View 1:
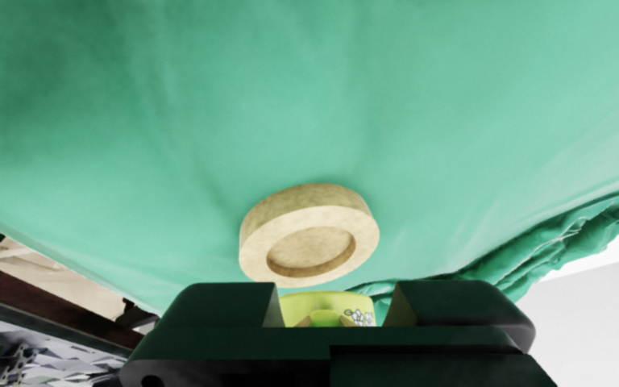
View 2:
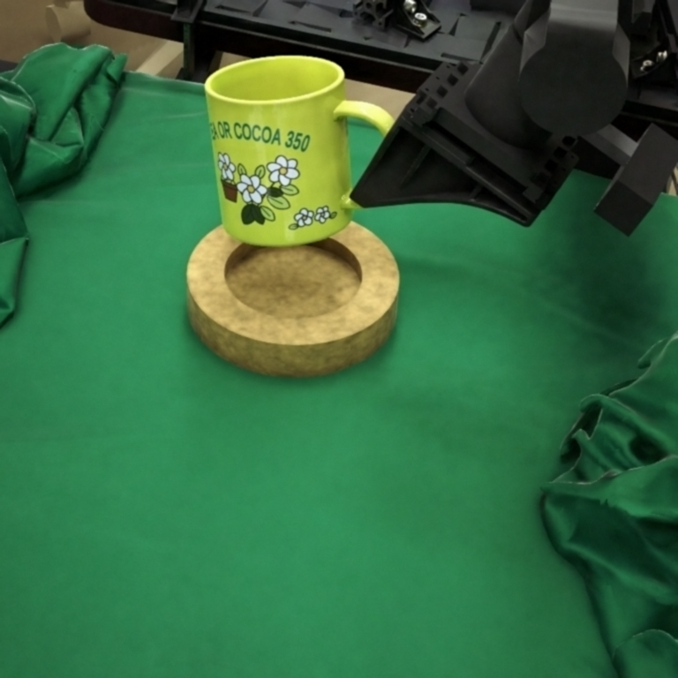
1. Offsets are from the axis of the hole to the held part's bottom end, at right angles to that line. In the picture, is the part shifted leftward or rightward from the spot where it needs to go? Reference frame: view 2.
It's shifted leftward.

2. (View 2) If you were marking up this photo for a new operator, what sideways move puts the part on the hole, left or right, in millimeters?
Right, 4 mm

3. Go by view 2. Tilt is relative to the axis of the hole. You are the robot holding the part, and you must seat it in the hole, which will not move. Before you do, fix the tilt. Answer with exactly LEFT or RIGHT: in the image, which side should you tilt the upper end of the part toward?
RIGHT

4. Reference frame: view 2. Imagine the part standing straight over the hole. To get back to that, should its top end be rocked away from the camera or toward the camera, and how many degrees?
Toward the camera, 15 degrees.

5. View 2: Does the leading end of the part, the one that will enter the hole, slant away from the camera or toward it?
toward

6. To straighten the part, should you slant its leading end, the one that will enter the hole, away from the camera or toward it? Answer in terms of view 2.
away
